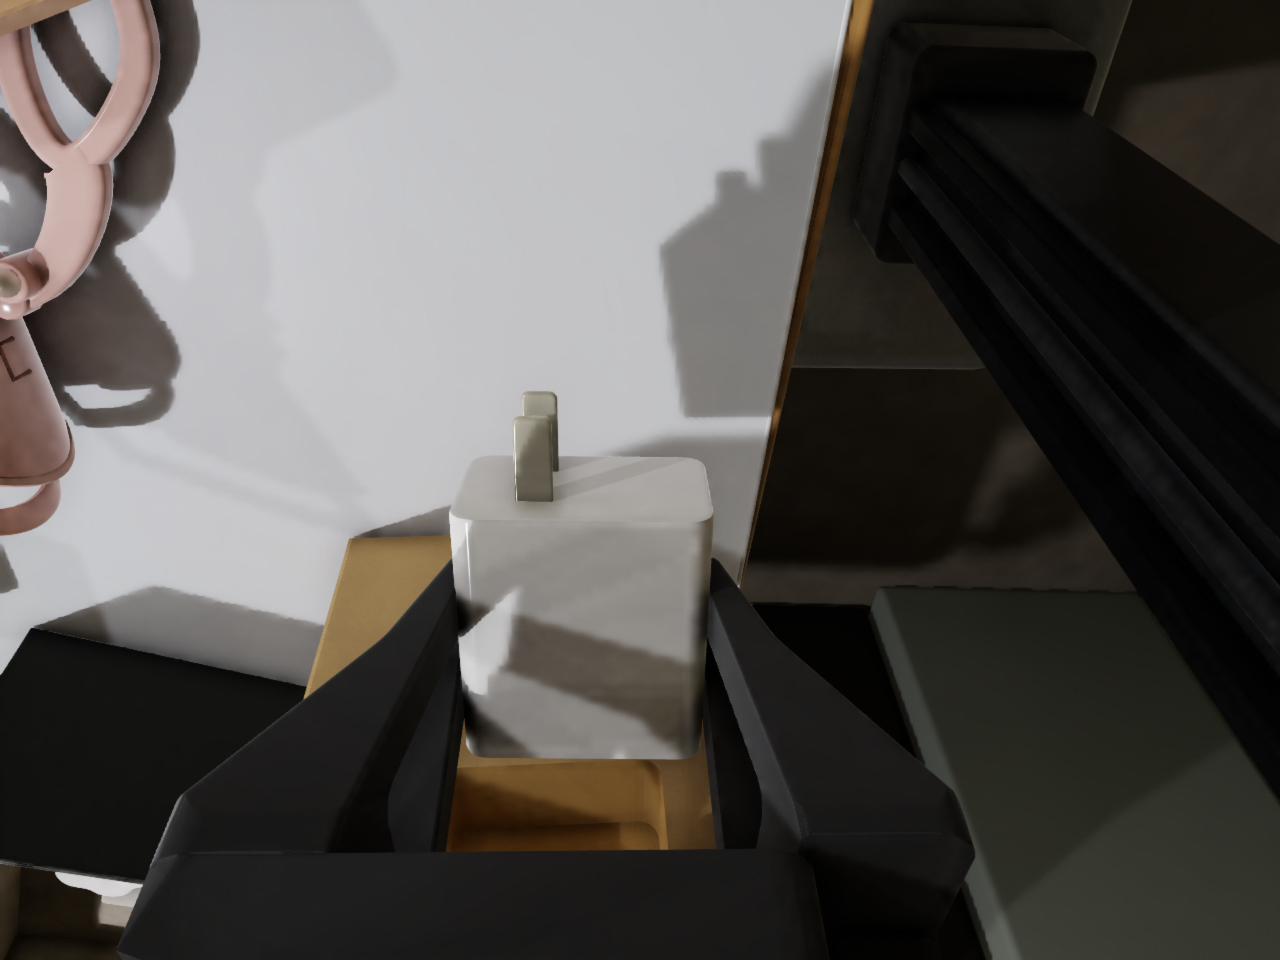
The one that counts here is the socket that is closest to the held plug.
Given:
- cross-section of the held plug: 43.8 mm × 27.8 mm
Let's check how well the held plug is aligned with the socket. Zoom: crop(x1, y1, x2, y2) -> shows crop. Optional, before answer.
crop(200, 210, 950, 960)
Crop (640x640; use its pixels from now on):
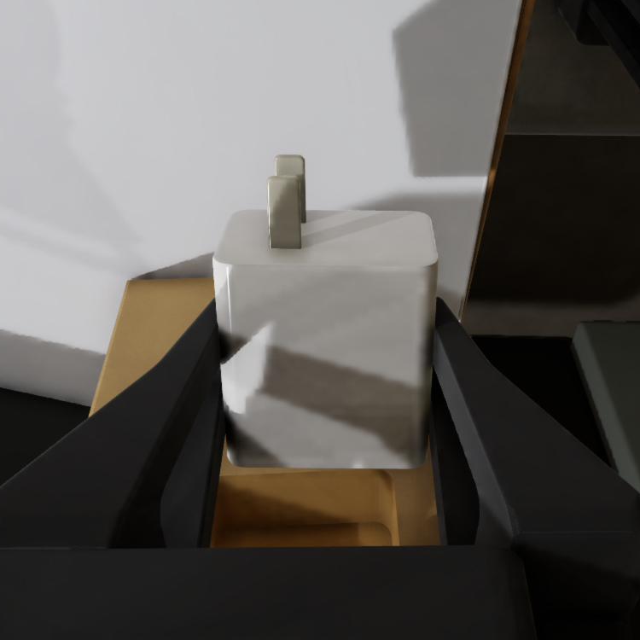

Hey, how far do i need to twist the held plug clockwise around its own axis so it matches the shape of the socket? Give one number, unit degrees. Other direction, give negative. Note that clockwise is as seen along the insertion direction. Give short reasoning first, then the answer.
Across its leading end, its midline runs from (234, 428) to (424, 429)
Matched to the socket, that would run from (233, 431) to (424, 426)
So it's rolled about 3° clockwise
Answer: -3

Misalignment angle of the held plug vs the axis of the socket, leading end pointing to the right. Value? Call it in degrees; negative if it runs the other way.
-2

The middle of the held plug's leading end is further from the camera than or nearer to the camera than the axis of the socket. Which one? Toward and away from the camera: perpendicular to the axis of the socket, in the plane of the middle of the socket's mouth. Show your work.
Leading end at (329, 428), socket at (298, 529)
Gap along the axis ≈ 22.3 mm
Pushed straight in, it lands at (332, 485)
Its miss has a component of 39.9 px further from the camera
Scale that way ≈ 3.68 px/mm
Offset = 39.9 / 3.68 = 10.8 mm
Answer: Further

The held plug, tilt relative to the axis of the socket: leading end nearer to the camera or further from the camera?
Nearer

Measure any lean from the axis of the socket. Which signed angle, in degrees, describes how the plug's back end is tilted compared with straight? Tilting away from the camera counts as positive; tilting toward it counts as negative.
+14°

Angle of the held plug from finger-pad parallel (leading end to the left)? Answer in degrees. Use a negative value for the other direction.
0

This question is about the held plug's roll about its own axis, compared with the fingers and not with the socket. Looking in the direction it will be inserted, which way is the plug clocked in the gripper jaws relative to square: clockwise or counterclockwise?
Clockwise

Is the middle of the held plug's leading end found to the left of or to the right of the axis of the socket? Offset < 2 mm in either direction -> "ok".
Right

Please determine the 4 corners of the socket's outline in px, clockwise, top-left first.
(204, 476), (392, 468), (403, 588), (188, 599)

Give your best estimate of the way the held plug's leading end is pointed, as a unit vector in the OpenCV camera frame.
[-0.02, 0.91, 0.41]

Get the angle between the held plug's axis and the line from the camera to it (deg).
52 degrees

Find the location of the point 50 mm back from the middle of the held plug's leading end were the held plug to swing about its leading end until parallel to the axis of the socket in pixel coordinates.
(323, 264)
